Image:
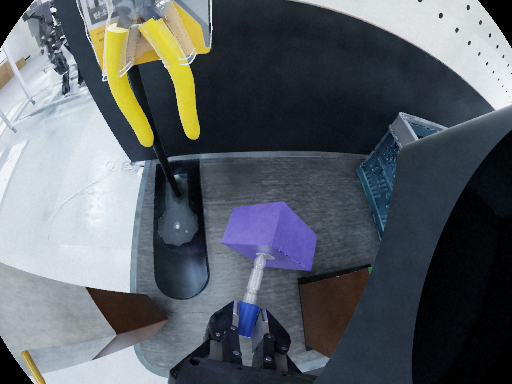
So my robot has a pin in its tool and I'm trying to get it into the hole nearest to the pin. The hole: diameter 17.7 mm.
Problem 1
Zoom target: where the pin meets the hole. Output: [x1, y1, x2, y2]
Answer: [210, 230, 310, 330]
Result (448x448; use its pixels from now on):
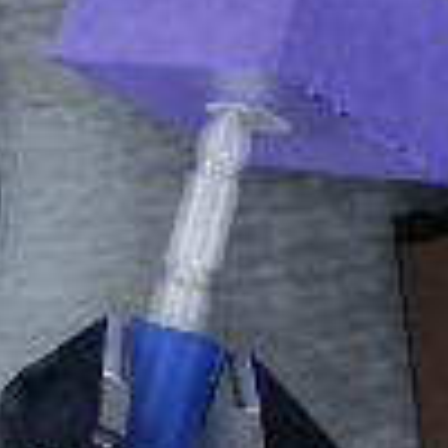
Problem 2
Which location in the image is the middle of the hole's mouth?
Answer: (247, 117)
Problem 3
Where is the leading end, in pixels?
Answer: (232, 111)
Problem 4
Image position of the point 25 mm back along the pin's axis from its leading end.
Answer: (206, 211)
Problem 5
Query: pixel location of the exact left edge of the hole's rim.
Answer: (212, 107)
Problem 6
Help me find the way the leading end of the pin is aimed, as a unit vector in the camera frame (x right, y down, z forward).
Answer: [0.24, -0.76, 0.60]
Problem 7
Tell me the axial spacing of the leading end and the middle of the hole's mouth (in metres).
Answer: 0.0008
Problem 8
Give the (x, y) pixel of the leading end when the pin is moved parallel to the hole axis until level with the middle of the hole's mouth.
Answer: (233, 108)
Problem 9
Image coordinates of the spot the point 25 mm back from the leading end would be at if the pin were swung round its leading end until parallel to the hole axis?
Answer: (203, 212)
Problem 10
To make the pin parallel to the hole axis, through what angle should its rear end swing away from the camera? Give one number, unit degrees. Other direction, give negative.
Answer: +7
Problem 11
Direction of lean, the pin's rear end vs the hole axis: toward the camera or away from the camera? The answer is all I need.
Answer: toward
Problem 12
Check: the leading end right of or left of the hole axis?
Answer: left
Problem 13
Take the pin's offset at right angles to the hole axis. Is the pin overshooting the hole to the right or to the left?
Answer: left
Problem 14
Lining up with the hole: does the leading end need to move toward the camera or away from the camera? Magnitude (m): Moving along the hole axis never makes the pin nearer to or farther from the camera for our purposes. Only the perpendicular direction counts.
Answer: Can't tell exactly from this view: somewhere between 0.0080 m toward and 0.0130 m away. I'd look again from closer, or from another side.
